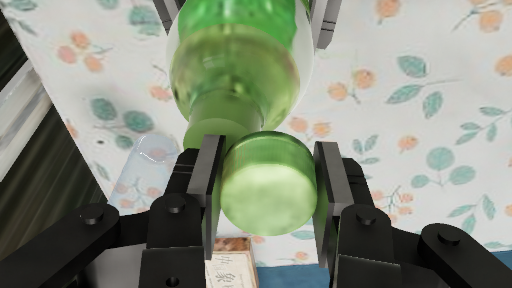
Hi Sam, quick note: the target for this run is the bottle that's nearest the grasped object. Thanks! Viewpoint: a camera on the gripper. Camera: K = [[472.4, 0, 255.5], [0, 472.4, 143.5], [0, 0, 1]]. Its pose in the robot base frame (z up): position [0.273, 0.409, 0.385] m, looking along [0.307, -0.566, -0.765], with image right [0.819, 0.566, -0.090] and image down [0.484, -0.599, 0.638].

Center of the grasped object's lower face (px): (268, 168)
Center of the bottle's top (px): (220, 148)
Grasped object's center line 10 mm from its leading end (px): (268, 188)
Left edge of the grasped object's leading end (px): (223, 162)
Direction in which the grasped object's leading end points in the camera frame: [0.03, -0.56, 0.83]
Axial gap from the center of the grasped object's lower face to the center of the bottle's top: 4.6 mm
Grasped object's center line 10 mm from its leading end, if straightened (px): (266, 190)
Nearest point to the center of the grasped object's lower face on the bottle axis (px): (218, 157)
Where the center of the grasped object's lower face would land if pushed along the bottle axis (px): (269, 159)
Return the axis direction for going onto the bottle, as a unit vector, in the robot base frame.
[0.00, 0.00, -1.00]
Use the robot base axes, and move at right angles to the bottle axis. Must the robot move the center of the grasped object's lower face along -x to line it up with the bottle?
Yes
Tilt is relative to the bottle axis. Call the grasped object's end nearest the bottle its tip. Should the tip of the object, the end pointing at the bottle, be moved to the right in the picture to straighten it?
Yes
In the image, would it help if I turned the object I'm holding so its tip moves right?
Yes
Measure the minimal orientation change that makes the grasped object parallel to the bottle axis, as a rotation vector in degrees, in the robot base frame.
[6, 1, 0]
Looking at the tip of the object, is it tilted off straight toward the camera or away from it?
Away
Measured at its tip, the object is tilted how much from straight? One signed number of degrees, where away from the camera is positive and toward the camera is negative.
+5.9°
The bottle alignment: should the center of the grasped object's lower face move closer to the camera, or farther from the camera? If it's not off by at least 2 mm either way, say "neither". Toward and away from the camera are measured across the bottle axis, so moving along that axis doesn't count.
neither
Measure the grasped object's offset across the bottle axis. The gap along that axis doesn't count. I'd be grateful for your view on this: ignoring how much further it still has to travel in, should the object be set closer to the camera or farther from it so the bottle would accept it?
closer
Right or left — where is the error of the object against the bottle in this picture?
Right
